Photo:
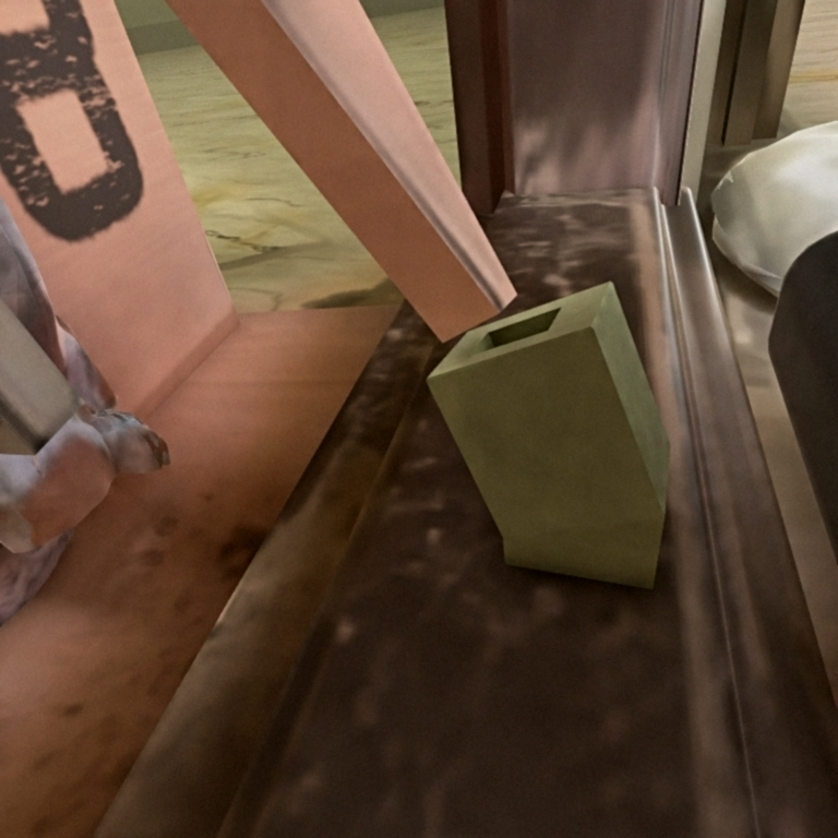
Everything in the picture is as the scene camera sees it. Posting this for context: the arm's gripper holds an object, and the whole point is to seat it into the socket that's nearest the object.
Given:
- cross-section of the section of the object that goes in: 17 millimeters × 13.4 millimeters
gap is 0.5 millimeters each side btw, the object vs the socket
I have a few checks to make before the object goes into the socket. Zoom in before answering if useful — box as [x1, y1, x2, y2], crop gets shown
[220, 0, 700, 480]
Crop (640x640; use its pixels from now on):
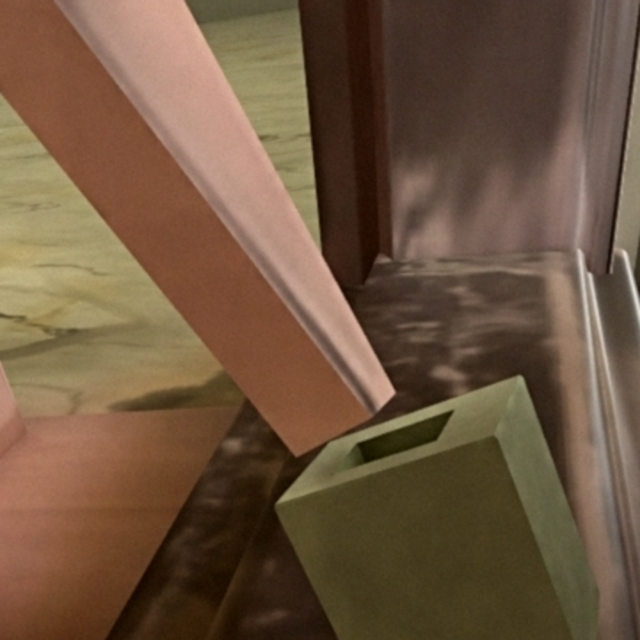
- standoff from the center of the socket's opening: 5 mm
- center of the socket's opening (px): [393, 441]
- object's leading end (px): [344, 426]
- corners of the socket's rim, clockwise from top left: [356, 442], [455, 408], [436, 440], [330, 475]
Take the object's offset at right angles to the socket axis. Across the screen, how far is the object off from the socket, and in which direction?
6 mm to the left
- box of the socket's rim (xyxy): [330, 408, 455, 475]
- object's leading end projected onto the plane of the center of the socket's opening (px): [358, 457]
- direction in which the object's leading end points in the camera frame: [0.57, 0.79, 0.22]
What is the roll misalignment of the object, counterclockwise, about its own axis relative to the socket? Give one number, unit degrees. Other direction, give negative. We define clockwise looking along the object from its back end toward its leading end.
-14
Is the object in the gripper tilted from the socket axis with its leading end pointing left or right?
right
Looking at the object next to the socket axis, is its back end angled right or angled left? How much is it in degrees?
10° left
